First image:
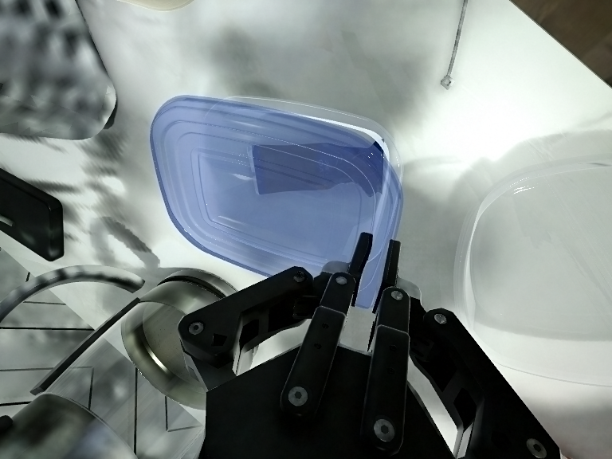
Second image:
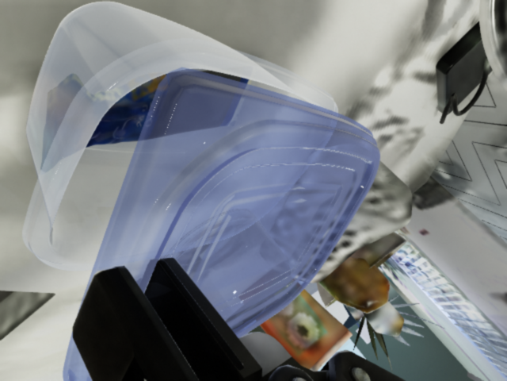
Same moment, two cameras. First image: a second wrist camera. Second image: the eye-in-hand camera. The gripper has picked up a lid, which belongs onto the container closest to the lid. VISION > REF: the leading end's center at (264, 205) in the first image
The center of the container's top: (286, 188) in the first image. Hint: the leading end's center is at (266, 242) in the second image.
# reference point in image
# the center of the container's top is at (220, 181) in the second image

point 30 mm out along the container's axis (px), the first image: (268, 200)
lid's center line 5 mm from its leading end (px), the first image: (260, 209)
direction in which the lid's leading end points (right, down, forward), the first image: [0.38, -0.57, 0.73]
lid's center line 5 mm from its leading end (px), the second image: (274, 249)
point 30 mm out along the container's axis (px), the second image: (256, 228)
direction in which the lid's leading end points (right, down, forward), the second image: [-0.70, -0.53, 0.48]
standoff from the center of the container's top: 38.4 mm
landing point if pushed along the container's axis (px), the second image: (218, 181)
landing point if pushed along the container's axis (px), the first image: (288, 188)

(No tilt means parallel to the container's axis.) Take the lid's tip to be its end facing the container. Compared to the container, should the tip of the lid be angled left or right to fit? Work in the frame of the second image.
Right.

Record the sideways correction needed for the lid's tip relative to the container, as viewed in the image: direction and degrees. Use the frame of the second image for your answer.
Right, 12°

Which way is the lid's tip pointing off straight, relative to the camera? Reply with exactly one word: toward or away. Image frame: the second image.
away

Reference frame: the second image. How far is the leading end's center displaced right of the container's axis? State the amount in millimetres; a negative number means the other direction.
-0.6

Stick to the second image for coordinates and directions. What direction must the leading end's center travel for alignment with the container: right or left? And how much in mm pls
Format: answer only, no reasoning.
0.6 mm right

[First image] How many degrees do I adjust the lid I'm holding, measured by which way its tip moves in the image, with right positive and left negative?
-3°

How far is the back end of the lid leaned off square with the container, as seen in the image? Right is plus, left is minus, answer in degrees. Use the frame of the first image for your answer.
-3°

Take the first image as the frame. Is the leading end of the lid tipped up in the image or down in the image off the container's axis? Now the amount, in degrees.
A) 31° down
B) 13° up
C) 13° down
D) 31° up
B

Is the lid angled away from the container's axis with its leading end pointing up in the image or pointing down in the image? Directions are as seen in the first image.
up
